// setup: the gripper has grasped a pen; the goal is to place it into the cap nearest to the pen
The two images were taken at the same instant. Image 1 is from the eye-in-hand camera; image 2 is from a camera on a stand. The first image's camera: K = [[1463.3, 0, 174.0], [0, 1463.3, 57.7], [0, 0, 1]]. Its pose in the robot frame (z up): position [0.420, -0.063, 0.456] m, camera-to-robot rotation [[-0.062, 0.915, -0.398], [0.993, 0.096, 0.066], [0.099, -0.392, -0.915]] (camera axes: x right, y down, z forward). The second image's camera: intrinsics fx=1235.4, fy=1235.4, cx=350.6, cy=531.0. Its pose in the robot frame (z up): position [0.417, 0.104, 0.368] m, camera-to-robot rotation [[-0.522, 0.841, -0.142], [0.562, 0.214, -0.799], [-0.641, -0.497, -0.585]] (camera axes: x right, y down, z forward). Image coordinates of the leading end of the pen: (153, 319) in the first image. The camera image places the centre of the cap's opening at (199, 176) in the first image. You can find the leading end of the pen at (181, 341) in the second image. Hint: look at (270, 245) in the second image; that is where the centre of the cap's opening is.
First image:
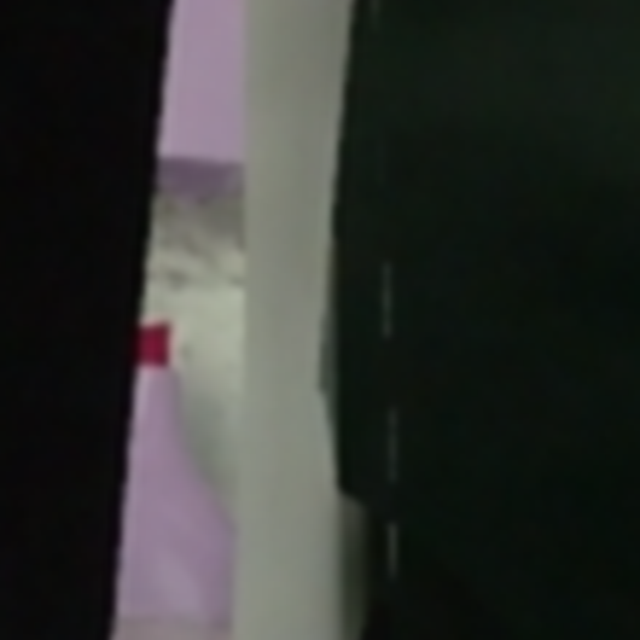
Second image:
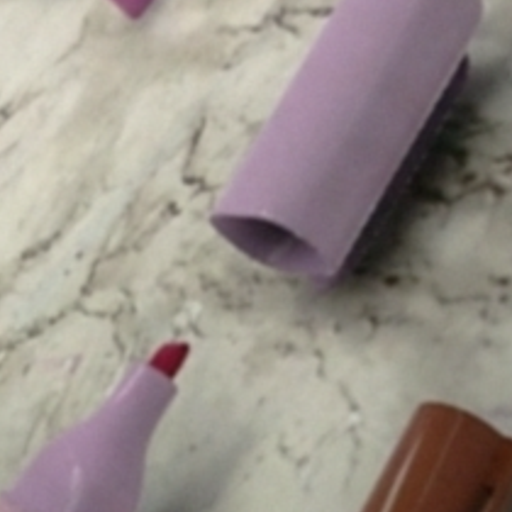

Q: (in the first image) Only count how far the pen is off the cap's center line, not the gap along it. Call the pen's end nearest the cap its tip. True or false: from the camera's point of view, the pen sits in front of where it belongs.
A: True
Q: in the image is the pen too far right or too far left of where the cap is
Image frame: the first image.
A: too far left
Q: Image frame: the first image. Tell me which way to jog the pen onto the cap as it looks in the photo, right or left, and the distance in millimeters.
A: Right, 4.2 millimeters
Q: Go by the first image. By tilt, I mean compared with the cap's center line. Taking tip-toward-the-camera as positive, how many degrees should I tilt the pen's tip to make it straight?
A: 3 degrees
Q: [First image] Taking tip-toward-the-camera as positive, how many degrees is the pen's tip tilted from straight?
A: -3 degrees
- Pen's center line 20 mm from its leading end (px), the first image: (140, 506)
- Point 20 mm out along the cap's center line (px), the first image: (188, 348)
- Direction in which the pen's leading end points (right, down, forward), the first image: [0.07, -0.91, 0.40]
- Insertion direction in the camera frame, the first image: [0.07, -0.93, 0.35]
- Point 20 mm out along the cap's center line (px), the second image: (198, 368)
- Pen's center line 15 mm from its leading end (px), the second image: (122, 430)
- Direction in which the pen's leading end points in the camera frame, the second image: [0.53, -0.84, 0.14]
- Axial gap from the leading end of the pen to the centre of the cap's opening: 17.5 mm
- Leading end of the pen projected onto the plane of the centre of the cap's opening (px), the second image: (244, 235)
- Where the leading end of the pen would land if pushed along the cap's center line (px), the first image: (164, 168)
